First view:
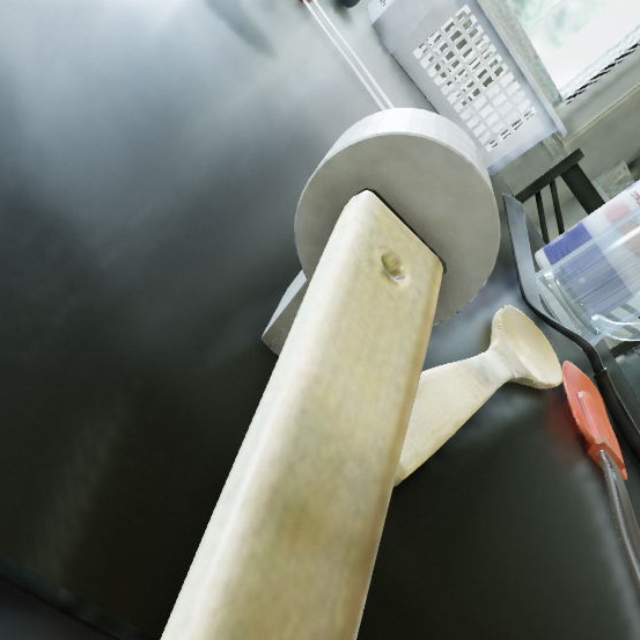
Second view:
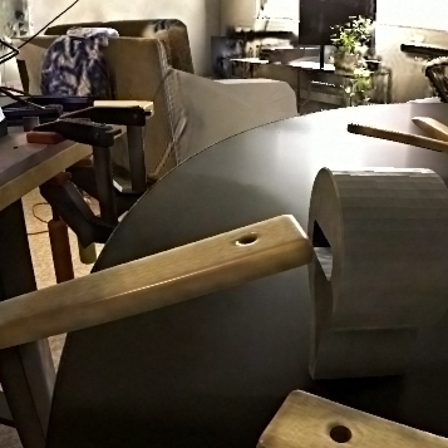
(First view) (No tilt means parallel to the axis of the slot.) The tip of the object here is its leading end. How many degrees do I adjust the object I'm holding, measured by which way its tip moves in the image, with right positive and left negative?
-5°
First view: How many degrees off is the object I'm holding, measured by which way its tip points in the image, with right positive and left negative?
5°
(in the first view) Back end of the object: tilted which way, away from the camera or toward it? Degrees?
Away from the camera, 17°
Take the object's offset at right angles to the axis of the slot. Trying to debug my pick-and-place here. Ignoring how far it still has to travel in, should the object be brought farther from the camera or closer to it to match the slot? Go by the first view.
Farther
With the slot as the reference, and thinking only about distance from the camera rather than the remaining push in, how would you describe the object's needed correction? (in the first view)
Further from the camera
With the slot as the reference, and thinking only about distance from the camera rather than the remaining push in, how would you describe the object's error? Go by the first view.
Closer to the camera than the target
